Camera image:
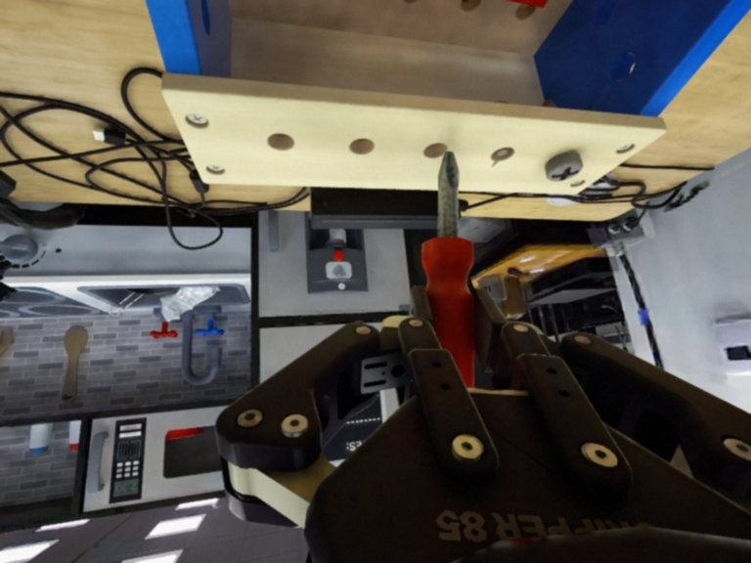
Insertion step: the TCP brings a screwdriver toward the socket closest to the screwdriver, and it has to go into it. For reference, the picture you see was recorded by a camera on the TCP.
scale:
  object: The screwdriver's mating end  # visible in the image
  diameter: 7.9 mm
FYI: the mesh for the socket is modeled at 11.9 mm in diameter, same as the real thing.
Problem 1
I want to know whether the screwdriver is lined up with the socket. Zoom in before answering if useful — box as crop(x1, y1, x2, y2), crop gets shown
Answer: crop(380, 120, 480, 220)
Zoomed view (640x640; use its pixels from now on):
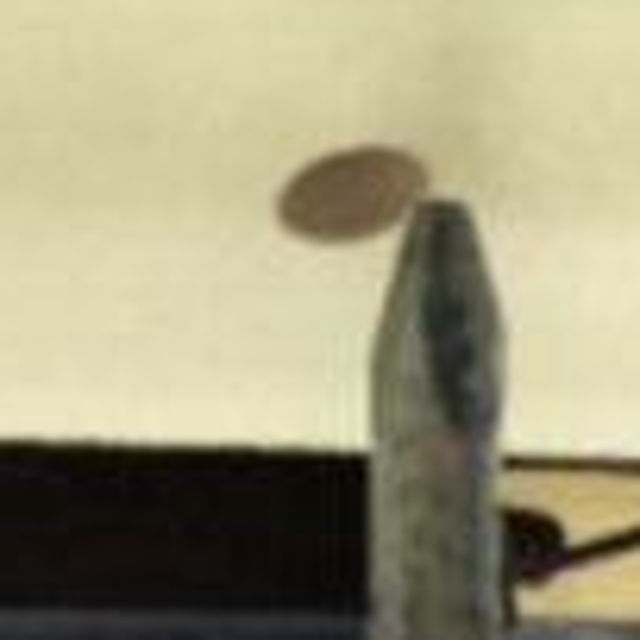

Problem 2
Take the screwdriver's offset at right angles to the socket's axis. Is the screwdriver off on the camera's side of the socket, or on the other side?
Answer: the camera's side

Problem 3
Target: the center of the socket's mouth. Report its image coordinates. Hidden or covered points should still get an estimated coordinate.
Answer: [353, 197]

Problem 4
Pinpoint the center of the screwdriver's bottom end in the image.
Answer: [440, 210]

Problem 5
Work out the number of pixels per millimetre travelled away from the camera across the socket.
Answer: 7.0

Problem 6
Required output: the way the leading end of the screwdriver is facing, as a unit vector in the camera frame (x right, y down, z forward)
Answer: [0.07, -0.97, 0.25]

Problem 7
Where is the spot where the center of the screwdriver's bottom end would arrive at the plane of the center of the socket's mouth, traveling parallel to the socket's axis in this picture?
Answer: [433, 167]

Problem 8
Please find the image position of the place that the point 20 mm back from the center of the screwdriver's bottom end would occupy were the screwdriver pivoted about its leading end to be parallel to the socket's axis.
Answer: [475, 428]
